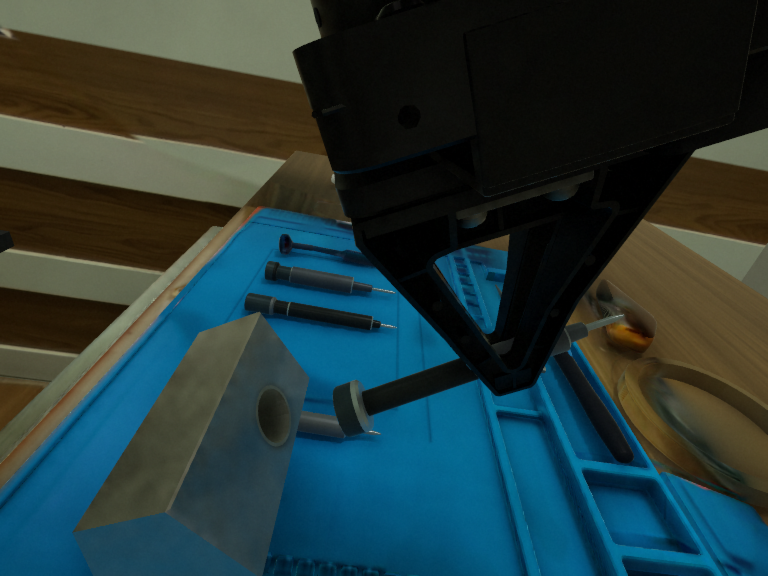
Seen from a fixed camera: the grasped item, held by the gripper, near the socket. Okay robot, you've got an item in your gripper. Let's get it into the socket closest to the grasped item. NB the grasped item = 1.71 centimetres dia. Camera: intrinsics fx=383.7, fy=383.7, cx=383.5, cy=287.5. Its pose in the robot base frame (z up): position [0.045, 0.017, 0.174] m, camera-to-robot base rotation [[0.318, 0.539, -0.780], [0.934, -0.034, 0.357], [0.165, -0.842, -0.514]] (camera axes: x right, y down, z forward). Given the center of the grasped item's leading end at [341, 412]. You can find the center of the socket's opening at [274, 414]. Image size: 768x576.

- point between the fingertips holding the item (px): [506, 368]
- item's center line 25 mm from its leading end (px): [411, 388]
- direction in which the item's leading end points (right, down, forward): [-0.94, 0.34, 0.04]
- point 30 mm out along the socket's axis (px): [351, 394]
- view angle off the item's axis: 76°
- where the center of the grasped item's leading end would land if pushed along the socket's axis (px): [279, 428]
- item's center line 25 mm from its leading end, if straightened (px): [410, 394]
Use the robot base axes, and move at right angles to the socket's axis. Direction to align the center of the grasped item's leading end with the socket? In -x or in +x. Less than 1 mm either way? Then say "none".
-x
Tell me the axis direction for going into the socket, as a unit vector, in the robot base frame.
[-0.31, -0.79, -0.53]
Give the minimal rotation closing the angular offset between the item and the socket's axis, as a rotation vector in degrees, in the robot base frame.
[6, 3, -9]
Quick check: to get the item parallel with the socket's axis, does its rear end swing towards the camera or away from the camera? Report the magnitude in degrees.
towards, 10°
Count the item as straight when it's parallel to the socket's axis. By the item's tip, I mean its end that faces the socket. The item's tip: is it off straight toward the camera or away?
Toward, by 10°.
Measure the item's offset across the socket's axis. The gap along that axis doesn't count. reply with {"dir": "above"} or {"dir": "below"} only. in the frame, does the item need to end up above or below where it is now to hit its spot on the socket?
{"dir": "above"}
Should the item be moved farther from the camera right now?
No
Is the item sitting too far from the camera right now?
Yes
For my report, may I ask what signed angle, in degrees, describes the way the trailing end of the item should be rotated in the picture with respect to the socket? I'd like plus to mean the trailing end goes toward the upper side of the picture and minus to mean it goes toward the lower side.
-4°
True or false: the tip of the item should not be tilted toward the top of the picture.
False
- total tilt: 11°
